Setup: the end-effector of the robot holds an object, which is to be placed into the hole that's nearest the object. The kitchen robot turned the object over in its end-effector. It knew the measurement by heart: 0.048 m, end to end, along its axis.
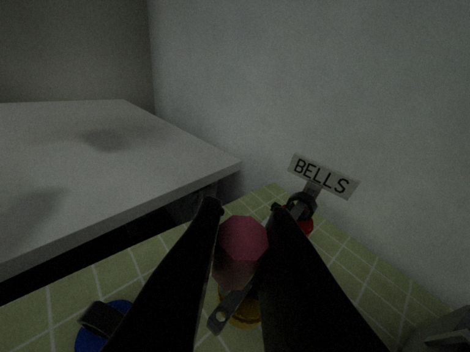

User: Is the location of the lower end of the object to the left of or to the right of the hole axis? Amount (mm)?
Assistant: Left, 3 mm
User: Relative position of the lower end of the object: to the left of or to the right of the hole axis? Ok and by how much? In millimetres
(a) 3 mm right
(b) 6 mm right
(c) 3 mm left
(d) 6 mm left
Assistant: c
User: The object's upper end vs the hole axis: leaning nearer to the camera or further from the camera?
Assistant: Nearer
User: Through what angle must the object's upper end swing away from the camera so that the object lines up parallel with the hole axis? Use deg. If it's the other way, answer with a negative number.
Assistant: 4
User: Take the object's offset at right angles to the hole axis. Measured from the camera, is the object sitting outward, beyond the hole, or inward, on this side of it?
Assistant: Inward
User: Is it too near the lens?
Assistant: Yes
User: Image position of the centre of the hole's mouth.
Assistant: (221, 314)
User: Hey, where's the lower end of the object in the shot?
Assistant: (223, 292)
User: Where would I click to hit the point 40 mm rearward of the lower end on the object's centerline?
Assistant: (238, 248)
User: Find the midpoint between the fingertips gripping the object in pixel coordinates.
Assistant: (241, 219)
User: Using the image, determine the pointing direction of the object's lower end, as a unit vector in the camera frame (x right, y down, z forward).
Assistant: [-0.17, 0.76, 0.63]
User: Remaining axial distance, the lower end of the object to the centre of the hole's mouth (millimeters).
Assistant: 29 mm
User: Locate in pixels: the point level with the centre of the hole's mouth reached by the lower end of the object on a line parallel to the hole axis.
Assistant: (216, 316)
